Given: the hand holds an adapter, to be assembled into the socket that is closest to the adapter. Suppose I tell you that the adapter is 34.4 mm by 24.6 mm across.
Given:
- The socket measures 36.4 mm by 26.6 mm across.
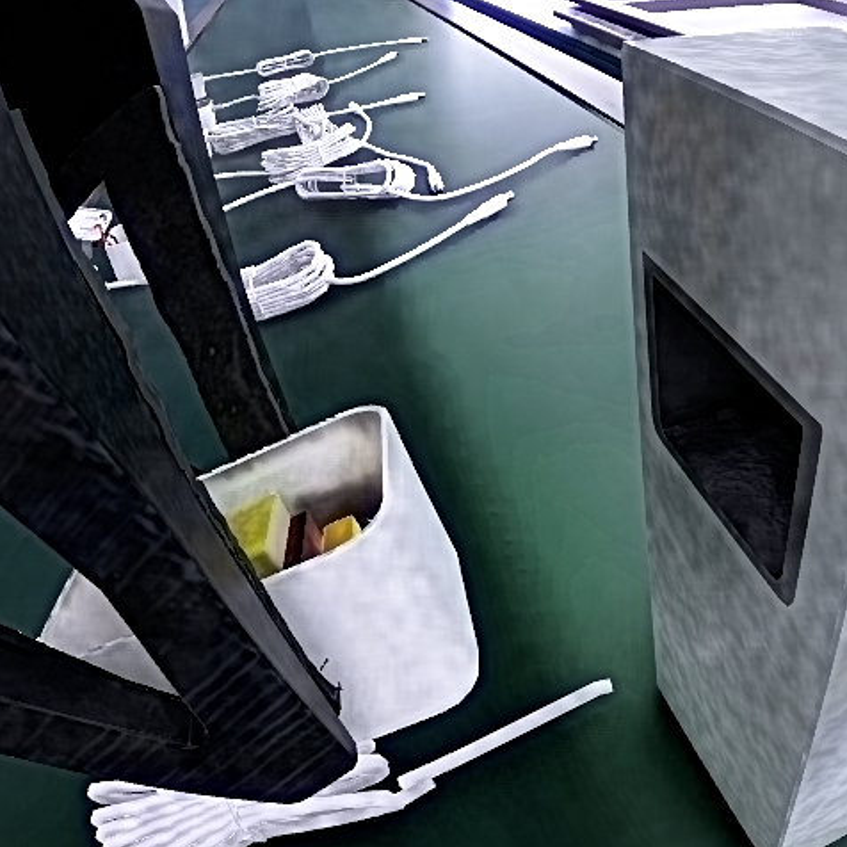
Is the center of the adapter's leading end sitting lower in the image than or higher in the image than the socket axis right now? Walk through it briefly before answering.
Leading end at [435, 532], socket at [715, 427]
Gap along the axis ≈ 37.1 mm
Pushed straight in, it lands at [717, 440]
Its miss has a component of 13.7 px down in the image
Scale that way ≈ 7.81 px/mm
Offset = 13.7 / 7.81 = 1.8 mm
Answer: Lower

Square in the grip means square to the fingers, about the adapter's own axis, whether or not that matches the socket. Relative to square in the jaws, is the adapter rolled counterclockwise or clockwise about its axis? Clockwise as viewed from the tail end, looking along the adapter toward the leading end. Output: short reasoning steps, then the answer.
Across its leading end, its midline runs from [389, 448] to [477, 605]
Square in the fingers, that would run from [389, 450] to [476, 601]
So it's rolled about 3° counterclockwise
Answer: Counterclockwise

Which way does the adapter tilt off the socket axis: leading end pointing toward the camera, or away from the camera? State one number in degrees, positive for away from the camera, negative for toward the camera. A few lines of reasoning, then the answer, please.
Leading end at [435, 532]
50 mm back along its center line: [107, 666]
If it were straight, that would be at [65, 633]
The difference has a component of 25.2 px away from the camera
At about 3.34 px/mm, that's 25.2 / 3.34 = 7.5 mm
Its tail end leans asin(7.5 / 50) = 9° that way, so its leading end points toward the camera
Answer: -9

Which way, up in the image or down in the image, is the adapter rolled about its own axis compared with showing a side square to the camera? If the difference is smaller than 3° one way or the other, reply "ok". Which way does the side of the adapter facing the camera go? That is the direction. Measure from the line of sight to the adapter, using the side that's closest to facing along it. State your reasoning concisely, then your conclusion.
Across its leading end, its midline runs from [389, 448] to [477, 605]
Square to the camera, that would run from [394, 437] to [478, 625]
So it's rolled about 30° down in the image
Answer: Down

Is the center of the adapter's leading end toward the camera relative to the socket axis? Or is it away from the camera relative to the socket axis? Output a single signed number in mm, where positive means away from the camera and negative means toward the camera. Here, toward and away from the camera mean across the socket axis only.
0.8

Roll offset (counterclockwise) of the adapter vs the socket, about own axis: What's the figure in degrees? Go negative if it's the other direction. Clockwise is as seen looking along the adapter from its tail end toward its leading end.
14

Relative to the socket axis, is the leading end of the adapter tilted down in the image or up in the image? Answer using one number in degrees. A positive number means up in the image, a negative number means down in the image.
6
